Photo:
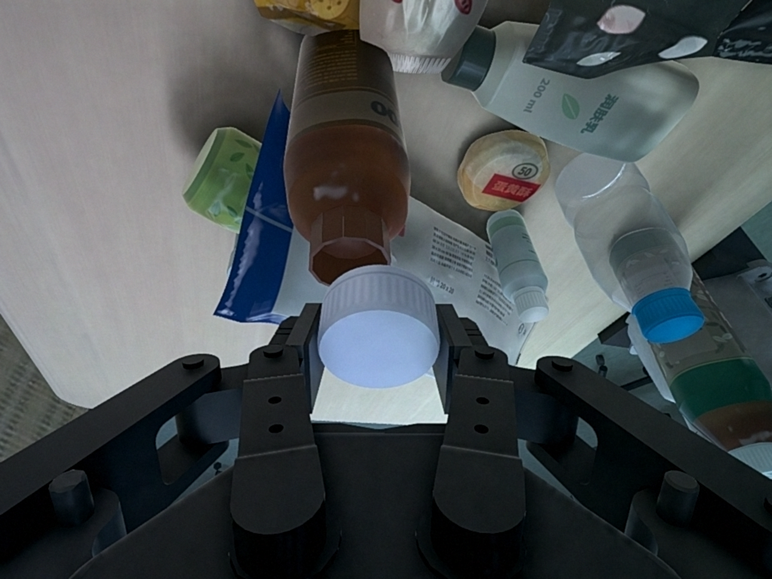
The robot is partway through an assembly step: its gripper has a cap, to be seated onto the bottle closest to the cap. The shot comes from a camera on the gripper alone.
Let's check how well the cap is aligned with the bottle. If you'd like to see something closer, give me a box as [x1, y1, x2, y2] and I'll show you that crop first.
[200, 150, 490, 440]
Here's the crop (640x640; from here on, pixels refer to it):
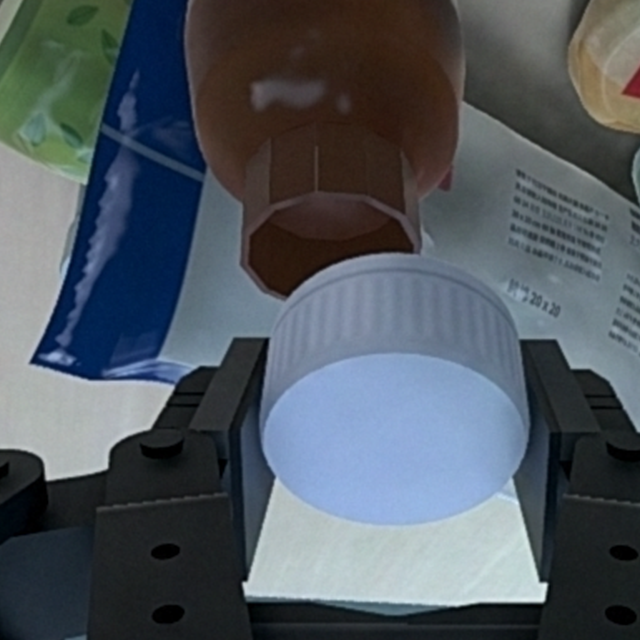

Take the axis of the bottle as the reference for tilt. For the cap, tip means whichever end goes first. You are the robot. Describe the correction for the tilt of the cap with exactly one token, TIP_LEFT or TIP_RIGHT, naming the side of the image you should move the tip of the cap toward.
TIP_LEFT

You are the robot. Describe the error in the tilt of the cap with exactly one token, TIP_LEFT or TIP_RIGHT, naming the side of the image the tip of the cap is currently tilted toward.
TIP_RIGHT

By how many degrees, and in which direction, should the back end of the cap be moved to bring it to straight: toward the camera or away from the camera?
11°, away from the camera

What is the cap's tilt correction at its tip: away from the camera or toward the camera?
The tip needs 11° toward the camera.

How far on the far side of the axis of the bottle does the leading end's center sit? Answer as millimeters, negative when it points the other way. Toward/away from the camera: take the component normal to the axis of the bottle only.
-9.0
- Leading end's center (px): (394, 345)
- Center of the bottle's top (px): (330, 255)
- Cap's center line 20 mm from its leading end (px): (394, 442)
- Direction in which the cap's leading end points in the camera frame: [-0.01, -0.66, 0.75]
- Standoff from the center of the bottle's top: 26.9 mm
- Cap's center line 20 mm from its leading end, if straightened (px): (402, 458)
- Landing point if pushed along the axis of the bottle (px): (386, 219)
